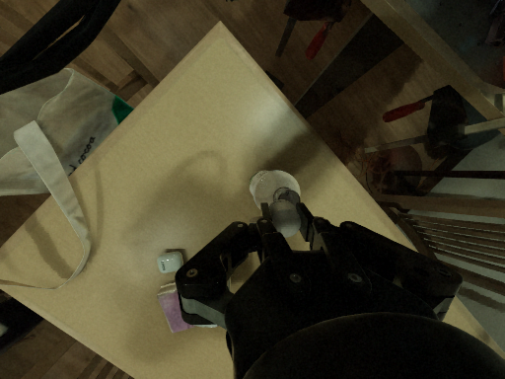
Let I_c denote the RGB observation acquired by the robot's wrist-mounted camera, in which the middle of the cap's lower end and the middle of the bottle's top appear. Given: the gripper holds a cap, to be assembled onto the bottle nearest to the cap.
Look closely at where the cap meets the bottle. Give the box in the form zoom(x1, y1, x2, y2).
zoom(240, 150, 340, 250)
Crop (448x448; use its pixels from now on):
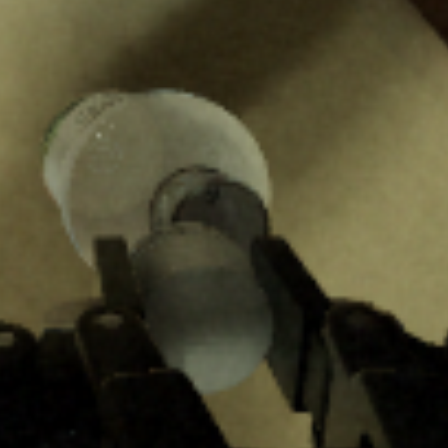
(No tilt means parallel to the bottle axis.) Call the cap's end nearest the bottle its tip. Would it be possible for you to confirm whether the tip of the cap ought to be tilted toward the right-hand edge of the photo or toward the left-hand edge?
It ought to be tilted toward the left-hand edge.
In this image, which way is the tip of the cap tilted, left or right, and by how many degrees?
Right, 4 degrees
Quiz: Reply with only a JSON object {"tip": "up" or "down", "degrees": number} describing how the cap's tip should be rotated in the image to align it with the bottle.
{"tip": "down", "degrees": 7}
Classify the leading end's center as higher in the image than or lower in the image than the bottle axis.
lower
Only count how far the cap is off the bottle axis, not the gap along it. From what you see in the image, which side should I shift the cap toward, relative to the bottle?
The right
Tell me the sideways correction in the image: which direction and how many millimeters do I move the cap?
Right, 10.0 mm
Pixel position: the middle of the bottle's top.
(220, 230)
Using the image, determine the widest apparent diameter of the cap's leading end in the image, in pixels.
137 px
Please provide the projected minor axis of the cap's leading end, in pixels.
126 px
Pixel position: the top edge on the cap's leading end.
(186, 222)
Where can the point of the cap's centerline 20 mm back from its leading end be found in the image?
(200, 325)
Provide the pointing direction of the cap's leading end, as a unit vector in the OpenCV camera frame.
[-0.01, -0.25, 0.97]
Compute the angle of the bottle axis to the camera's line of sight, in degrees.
21°
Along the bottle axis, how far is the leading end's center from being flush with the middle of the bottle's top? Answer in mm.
Unclear from this far: roughly 0 to 9 mm. A closer look would help.
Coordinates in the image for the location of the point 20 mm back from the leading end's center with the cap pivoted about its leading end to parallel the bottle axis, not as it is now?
(207, 313)
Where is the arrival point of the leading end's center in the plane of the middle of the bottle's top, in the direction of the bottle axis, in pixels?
(178, 282)
